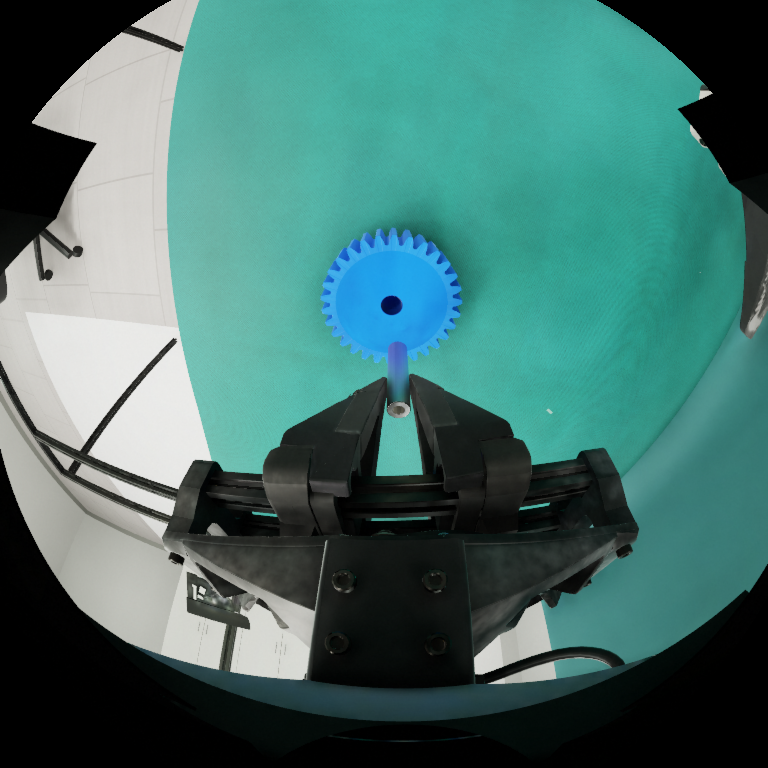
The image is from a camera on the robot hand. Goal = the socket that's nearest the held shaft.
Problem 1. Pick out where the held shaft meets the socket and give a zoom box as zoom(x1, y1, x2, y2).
zoom(330, 240, 470, 380)
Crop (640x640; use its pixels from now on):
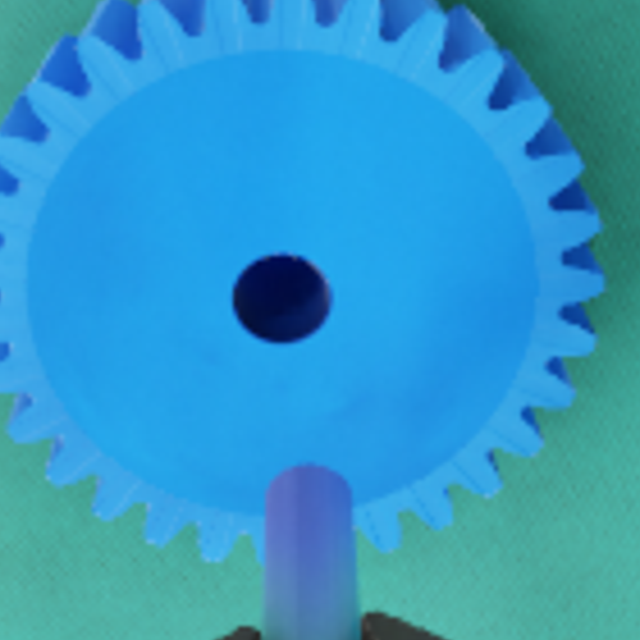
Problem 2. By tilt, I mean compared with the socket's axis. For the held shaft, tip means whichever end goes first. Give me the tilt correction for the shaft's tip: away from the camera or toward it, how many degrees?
Away from the camera, 3°
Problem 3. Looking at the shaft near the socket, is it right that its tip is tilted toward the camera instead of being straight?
Yes
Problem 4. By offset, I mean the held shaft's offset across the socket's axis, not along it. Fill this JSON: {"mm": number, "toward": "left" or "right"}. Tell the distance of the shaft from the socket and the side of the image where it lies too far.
{"mm": 2.4, "toward": "right"}
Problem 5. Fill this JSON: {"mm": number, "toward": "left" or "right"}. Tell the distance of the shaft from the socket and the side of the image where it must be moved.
{"mm": 2.4, "toward": "left"}
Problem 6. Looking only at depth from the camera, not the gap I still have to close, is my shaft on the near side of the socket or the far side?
It's on the far side.
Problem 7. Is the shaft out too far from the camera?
Yes
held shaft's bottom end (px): [308, 498]
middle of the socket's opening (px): [282, 299]
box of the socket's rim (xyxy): [235, 256, 328, 341]
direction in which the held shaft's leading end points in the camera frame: [0.02, -0.66, 0.75]
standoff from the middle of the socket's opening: 27.7 mm
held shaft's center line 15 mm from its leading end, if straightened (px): [312, 559]
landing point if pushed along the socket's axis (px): [303, 406]
